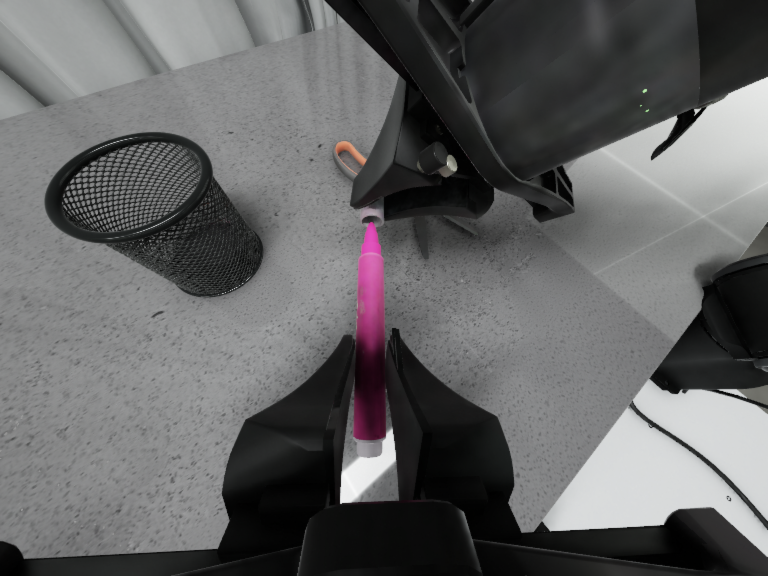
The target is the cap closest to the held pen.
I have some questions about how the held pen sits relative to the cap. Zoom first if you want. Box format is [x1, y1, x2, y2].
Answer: [320, 180, 420, 280]
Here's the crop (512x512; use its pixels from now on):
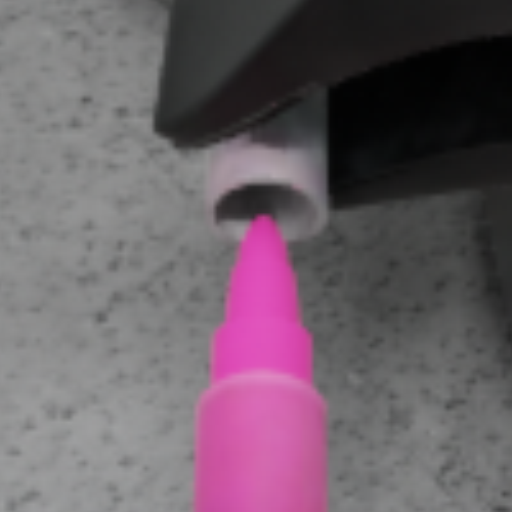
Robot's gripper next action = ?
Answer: It's lined up and straight, so push it straight in.
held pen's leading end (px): [263, 217]
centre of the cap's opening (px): [265, 214]
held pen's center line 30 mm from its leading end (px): [261, 441]
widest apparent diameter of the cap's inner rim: 102 px
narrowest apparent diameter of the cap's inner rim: 62 px
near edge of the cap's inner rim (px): [265, 182]
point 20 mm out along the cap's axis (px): [265, 359]
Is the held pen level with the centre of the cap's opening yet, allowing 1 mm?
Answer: yes
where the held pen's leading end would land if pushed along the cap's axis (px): [263, 213]
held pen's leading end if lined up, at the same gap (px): [265, 219]
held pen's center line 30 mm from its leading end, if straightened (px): [263, 440]
